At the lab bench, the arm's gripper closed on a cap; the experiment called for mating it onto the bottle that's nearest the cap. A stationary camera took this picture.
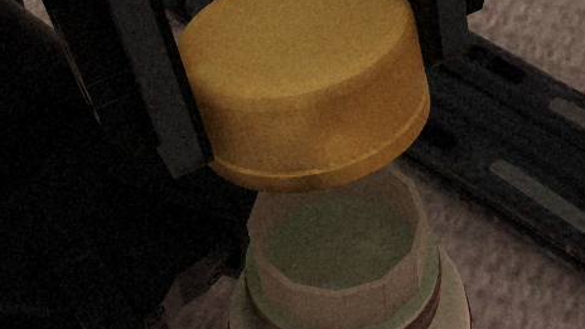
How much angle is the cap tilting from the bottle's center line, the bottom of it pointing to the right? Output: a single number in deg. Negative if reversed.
6

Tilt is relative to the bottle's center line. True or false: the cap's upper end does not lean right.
true

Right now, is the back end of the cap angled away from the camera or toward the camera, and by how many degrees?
Away from the camera, 14 degrees

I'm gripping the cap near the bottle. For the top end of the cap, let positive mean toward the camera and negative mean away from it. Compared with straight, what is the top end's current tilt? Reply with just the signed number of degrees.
-14

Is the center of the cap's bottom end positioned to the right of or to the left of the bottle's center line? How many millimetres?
1.8 mm left

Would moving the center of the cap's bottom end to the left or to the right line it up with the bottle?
right

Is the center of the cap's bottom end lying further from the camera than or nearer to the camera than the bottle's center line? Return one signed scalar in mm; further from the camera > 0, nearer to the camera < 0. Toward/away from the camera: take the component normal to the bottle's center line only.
2.8

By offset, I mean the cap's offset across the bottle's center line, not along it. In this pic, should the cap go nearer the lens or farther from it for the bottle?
Nearer
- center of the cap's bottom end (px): (314, 117)
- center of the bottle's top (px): (337, 220)
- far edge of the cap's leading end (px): (309, 53)
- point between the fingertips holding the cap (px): (296, 61)
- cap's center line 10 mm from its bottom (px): (302, 68)
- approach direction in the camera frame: [0.02, 0.55, 0.83]
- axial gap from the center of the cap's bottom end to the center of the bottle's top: 27.2 mm
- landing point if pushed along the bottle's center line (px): (326, 209)
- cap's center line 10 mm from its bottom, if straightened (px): (309, 77)
